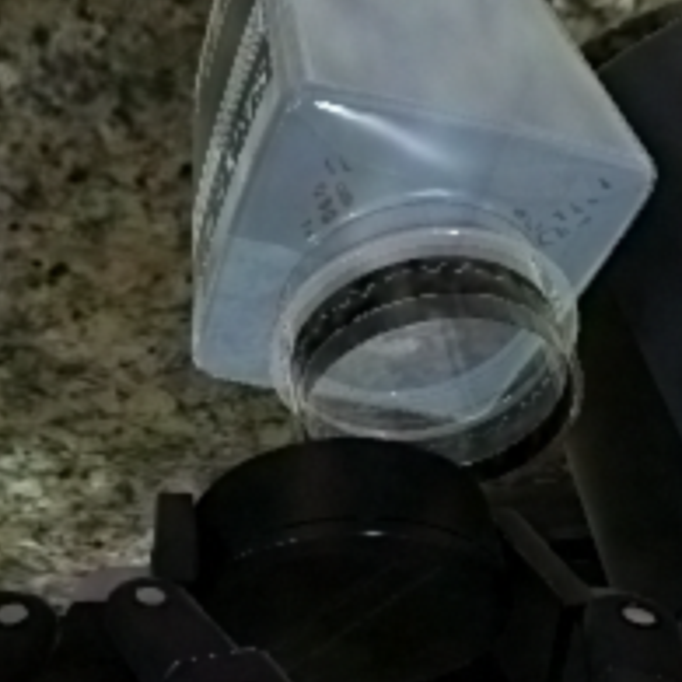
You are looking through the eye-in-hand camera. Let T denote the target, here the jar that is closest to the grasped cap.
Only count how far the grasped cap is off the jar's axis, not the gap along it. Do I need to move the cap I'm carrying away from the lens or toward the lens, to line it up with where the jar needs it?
I need to move it toward the lens.
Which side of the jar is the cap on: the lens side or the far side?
the far side
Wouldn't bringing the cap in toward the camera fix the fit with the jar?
Yes
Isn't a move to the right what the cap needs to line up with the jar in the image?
Yes
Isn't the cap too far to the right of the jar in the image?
No
